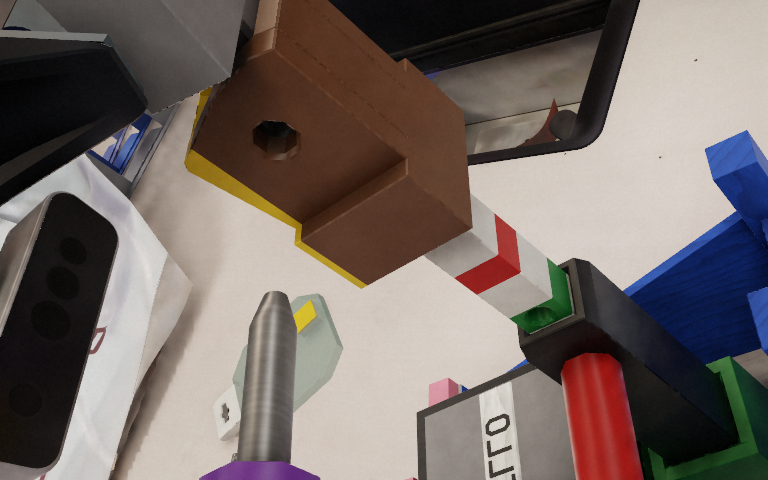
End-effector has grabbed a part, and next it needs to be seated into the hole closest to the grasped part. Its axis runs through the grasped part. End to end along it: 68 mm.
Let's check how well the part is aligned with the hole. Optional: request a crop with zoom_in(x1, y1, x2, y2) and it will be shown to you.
zoom_in(50, 30, 500, 480)
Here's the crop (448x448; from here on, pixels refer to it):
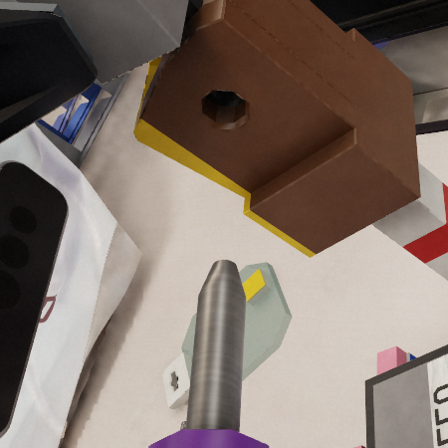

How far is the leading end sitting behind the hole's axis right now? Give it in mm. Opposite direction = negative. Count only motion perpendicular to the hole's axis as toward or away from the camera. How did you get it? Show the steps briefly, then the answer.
Leading end at x=224, y=265, hole at x=223, y=109
Gap along the axis ≈ 30.0 mm
Pushed straight in, it lands at x=239, y=125
Its miss has a component of 13.8 px away from the viewer
Scale that way ≈ 4.21 px/mm
Offset = 13.8 / 4.21 = 3.3 mm
So: 3.3

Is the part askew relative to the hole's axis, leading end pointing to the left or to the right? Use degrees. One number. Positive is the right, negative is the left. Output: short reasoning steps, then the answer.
Leading end at x=224, y=265
20 mm back along its center line: x=216, y=384
If it were straight, that would be at x=212, y=384
The difference has a component of 3.8 px to the right
At about 7.44 px/mm, that's 3.8 / 7.44 = 0.5 mm
Its rear end leans asin(0.5 / 20) = 1° that way, so its leading end points to the left
So: -1

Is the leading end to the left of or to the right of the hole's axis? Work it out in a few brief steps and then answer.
Leading end at x=224, y=265, hole at x=223, y=109
Gap along the axis ≈ 30.0 mm
Pushed straight in, it lands at x=239, y=125
Its miss has a component of 18.1 px to the right
Scale that way ≈ 5.89 px/mm
Offset = 18.1 / 5.89 = 3.1 mm
So: right
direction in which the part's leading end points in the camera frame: [-0.02, -0.76, 0.65]
